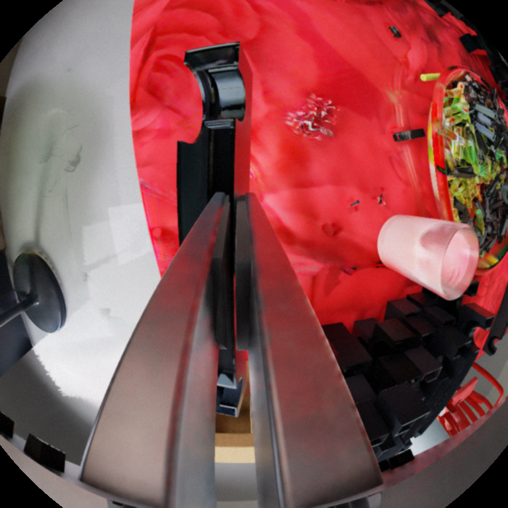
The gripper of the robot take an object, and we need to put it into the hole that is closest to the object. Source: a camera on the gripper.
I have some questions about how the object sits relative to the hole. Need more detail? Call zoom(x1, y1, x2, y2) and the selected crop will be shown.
zoom(170, 320, 340, 490)
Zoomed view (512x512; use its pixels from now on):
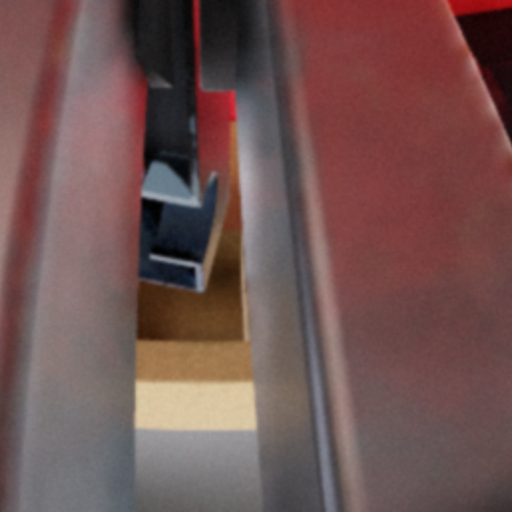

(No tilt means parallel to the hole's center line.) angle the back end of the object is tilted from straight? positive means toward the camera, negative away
+4°

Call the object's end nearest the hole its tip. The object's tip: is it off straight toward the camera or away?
Away, by 4°.

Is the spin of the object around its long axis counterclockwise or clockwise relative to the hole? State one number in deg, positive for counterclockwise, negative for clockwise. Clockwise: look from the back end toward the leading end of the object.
-12

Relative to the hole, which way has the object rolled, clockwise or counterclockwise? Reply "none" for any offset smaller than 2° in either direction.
clockwise

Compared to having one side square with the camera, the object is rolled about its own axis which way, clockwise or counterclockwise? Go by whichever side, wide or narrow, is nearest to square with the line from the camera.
clockwise

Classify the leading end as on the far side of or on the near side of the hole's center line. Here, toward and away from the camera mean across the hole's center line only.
far side

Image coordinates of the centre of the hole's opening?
(185, 282)

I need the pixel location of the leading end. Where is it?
(171, 234)

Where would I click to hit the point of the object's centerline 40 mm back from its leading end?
(161, 124)

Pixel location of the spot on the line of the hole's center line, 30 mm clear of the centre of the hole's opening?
(179, 207)

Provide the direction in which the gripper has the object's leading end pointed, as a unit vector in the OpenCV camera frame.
[-0.03, 0.95, 0.31]

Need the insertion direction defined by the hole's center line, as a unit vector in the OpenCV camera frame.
[-0.02, 0.97, 0.24]

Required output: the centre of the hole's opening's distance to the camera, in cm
17.3 cm

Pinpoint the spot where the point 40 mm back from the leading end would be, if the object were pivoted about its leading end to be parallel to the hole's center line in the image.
(161, 114)

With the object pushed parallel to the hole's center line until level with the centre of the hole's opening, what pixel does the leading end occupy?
(173, 262)
